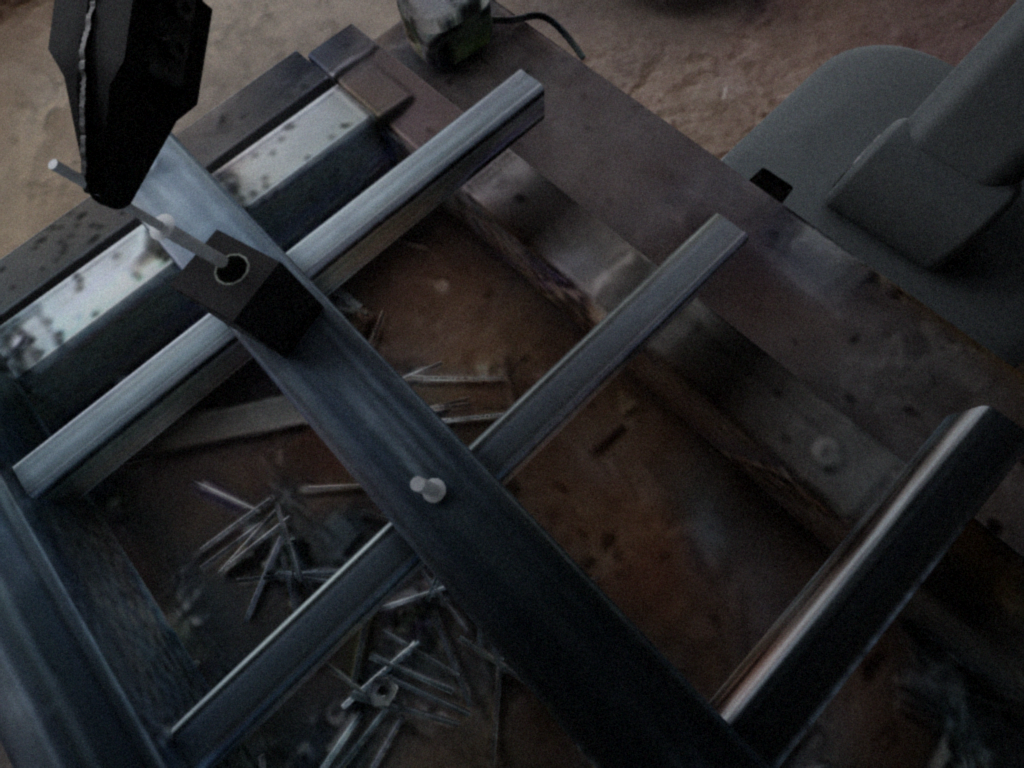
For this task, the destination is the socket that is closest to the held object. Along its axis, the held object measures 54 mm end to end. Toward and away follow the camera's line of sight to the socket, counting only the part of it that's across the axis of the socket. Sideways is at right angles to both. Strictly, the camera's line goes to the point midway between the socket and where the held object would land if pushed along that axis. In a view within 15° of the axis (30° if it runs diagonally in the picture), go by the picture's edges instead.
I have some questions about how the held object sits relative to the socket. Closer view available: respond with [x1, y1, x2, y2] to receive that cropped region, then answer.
[140, 160, 300, 320]
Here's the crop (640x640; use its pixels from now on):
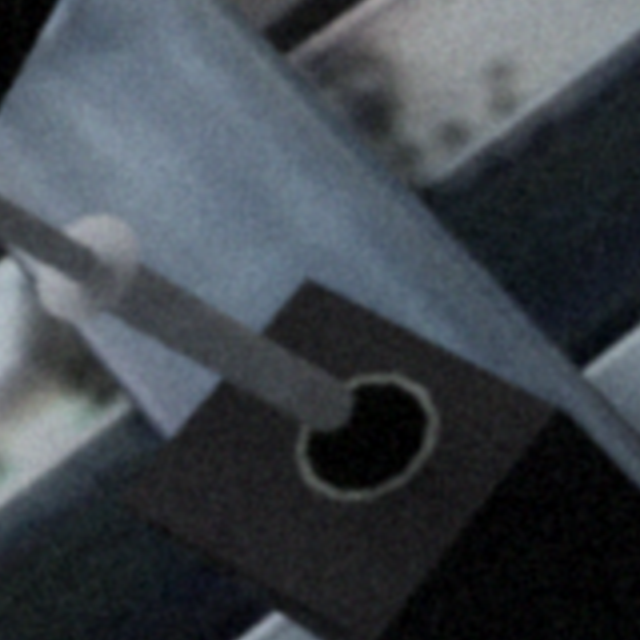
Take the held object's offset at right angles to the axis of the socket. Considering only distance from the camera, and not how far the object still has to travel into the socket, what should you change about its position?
Move it closer to the camera
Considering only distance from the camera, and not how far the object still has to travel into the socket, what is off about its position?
It is too far from the camera
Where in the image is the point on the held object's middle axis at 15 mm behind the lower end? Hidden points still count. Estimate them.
(188, 325)
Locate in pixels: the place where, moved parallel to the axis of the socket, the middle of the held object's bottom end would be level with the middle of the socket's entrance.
(336, 412)
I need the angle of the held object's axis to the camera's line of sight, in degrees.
48
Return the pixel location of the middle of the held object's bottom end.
(330, 407)
